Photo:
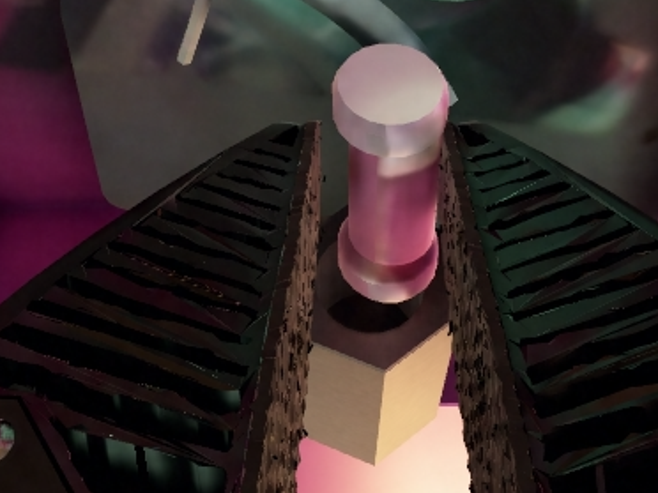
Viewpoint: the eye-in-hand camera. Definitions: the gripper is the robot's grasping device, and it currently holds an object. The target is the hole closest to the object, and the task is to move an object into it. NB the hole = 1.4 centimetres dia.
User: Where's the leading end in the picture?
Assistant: (386, 263)
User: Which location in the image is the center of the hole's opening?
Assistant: (369, 280)
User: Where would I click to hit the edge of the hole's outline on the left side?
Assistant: (314, 275)
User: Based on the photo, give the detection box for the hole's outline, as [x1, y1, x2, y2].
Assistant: [315, 231, 424, 333]
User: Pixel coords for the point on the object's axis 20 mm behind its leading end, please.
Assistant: (396, 172)
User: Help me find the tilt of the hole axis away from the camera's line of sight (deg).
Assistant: 24 deg
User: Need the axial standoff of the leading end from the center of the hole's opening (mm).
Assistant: 1.3 mm
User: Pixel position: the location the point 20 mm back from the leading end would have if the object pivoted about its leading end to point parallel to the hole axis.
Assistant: (393, 188)
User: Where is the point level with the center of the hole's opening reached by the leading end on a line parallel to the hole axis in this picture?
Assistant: (386, 267)
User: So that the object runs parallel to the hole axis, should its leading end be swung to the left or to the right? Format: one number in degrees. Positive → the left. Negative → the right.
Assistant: 0
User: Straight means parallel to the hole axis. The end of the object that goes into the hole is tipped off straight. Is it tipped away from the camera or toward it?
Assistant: toward
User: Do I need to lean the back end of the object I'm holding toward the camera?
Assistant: Yes.
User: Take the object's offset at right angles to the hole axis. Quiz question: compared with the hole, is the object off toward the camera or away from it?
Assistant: Away from it
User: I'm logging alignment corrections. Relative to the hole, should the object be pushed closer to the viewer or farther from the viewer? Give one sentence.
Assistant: It should be pushed closer to the viewer.
